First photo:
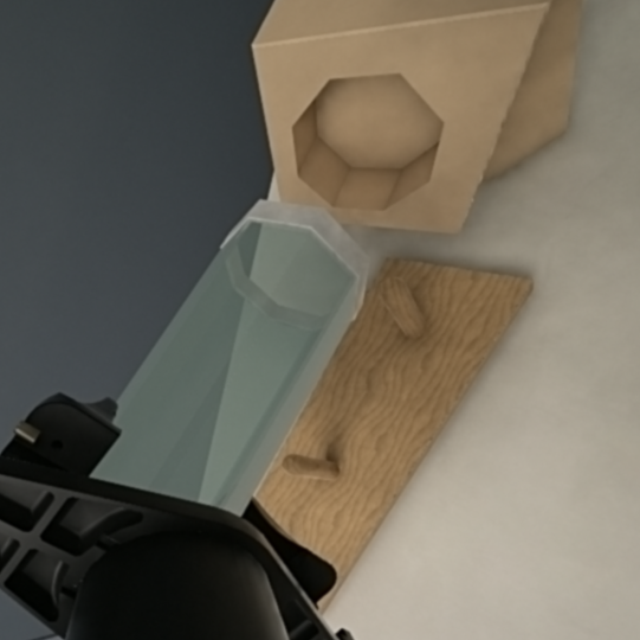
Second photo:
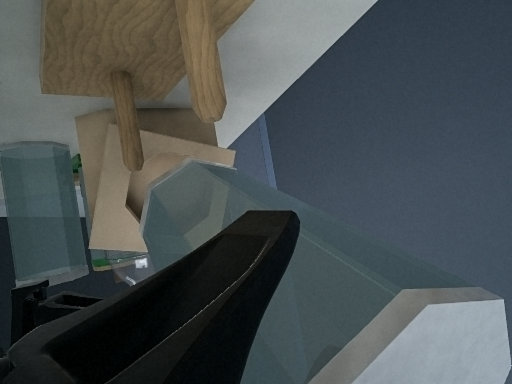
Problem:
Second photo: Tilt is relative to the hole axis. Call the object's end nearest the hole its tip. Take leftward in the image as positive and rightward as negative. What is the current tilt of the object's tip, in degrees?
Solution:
2°
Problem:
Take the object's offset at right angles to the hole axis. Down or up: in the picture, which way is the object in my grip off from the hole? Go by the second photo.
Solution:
down
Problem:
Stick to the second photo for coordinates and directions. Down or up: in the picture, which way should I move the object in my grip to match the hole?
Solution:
up
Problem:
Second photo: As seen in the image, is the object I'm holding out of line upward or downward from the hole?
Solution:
downward
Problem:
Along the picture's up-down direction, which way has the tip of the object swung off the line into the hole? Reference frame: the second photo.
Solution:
Upward
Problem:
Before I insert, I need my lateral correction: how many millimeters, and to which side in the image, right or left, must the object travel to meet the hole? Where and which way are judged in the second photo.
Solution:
4.8 mm, left
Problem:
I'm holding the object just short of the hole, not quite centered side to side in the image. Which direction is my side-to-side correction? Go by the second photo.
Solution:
Leftward.
